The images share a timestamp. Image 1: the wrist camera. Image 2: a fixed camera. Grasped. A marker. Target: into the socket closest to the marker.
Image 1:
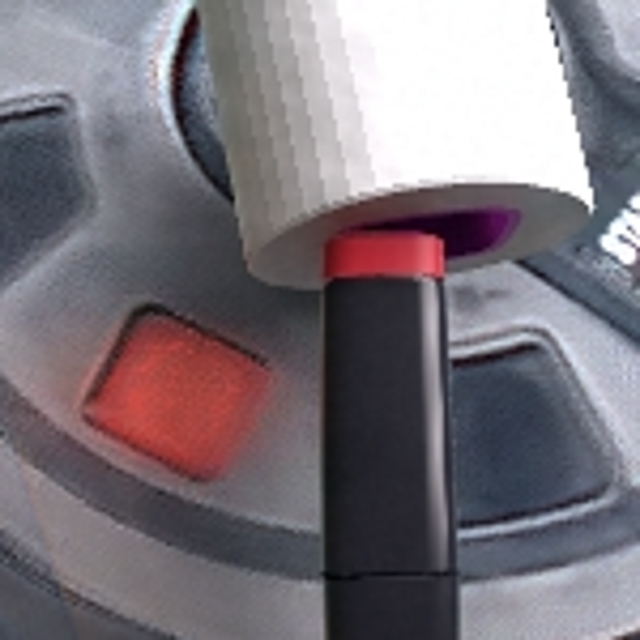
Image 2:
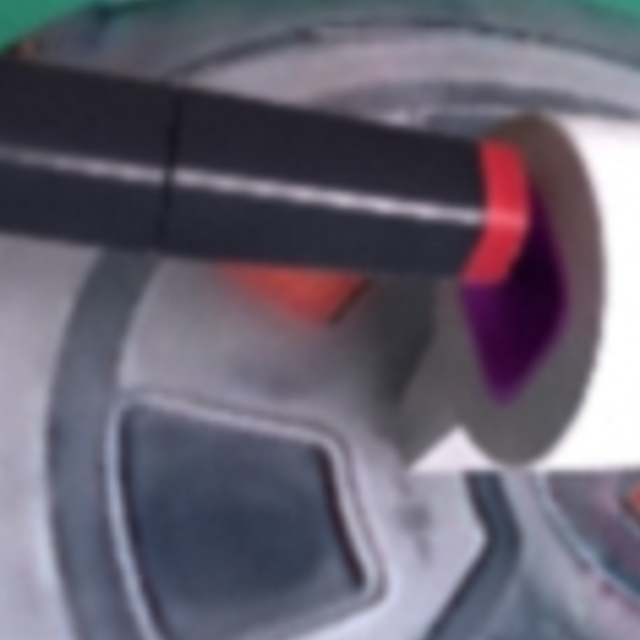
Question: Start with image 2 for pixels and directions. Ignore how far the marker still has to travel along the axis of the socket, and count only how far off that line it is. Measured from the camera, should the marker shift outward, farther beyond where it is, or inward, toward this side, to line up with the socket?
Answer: Outward
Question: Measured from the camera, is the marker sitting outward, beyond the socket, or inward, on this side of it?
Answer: Inward
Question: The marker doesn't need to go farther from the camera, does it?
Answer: Yes, it does.
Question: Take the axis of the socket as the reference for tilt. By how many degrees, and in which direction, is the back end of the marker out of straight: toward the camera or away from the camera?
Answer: 10°, away from the camera
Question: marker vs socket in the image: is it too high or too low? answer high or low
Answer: high
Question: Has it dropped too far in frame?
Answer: No
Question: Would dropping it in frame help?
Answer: Yes
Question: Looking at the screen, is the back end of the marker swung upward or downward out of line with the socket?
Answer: upward
